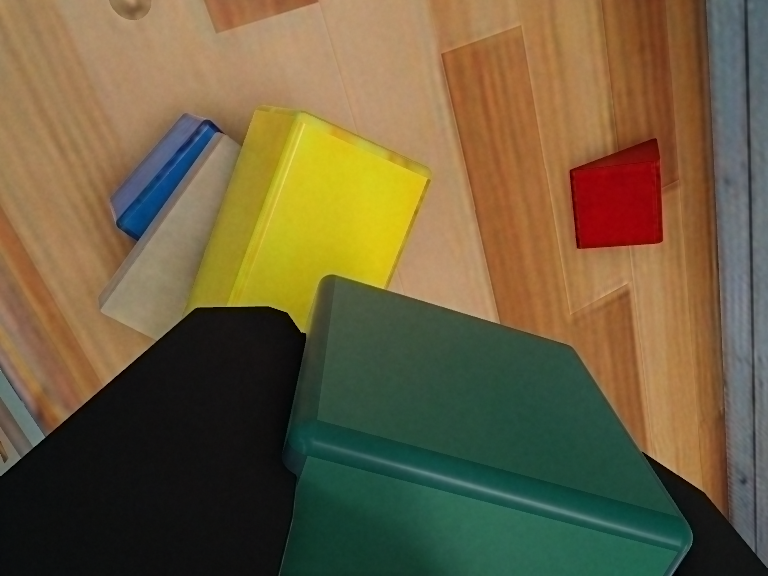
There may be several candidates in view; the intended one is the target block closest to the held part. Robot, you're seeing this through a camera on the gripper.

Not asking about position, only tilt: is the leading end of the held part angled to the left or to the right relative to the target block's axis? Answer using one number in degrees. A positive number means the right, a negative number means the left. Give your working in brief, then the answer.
Leading end at (409, 414)
20 mm back along its center line: (423, 541)
If it were straight, that would be at (513, 515)
The difference has a component of 83.2 px to the left
At about 10.05 px/mm, that's 83.2 / 10.05 = 8.3 mm
Its tail end leans asin(8.3 / 20) = 25° that way, so its leading end points to the right
Answer: 25
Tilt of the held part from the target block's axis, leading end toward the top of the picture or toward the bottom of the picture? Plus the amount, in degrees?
Up, 3°
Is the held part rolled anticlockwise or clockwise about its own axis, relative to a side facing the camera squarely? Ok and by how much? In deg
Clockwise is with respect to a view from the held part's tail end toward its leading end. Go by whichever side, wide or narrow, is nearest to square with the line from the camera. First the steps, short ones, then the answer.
Across its leading end, its midline runs from (287, 380) to (526, 446)
Square to the camera, that would run from (284, 426) to (536, 401)
So it's rolled about 24° clockwise
Answer: Clockwise, 24°
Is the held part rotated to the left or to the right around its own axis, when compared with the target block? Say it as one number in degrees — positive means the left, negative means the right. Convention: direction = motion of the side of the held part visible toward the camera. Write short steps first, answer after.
Across its leading end, its midline runs from (287, 380) to (526, 446)
Matched to the target block, that would run from (291, 368) to (520, 456)
So it's rolled about 6° to the left
Answer: 6
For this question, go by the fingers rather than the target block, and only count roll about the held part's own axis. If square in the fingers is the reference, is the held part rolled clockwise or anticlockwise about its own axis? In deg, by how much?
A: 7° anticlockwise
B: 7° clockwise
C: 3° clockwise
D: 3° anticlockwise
D
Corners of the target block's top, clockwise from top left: (301, 108), (438, 171), (321, 463), (178, 443)
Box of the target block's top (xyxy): [178, 108, 438, 463]
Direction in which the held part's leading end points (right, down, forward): [-0.02, -0.37, 0.93]
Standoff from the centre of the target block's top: 42.6 mm
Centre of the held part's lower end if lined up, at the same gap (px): (432, 411)
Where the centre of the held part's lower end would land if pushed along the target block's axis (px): (296, 303)
